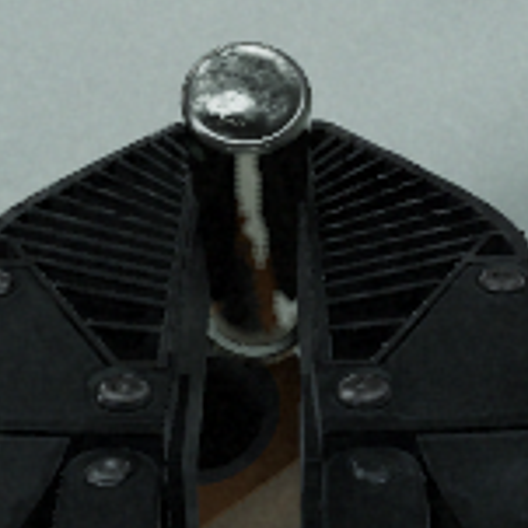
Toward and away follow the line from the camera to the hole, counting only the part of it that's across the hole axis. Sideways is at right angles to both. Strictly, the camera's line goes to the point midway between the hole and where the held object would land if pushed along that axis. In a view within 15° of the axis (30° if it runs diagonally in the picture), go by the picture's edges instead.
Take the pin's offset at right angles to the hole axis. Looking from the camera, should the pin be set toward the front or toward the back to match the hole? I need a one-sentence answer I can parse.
It should be set toward the front.
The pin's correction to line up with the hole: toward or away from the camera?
Toward
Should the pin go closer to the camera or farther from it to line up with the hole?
Closer
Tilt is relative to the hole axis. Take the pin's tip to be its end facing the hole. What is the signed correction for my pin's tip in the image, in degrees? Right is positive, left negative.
8°
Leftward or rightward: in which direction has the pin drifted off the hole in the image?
Rightward
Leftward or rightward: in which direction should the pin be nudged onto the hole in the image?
Leftward
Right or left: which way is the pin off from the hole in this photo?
It's off to the right.
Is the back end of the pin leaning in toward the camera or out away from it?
toward
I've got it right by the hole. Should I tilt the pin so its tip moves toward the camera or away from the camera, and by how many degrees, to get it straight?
Tip toward the camera, 15°
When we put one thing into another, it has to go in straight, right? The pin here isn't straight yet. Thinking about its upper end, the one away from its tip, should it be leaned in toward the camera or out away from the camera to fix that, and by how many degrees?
Out away from the camera, 15 degrees.
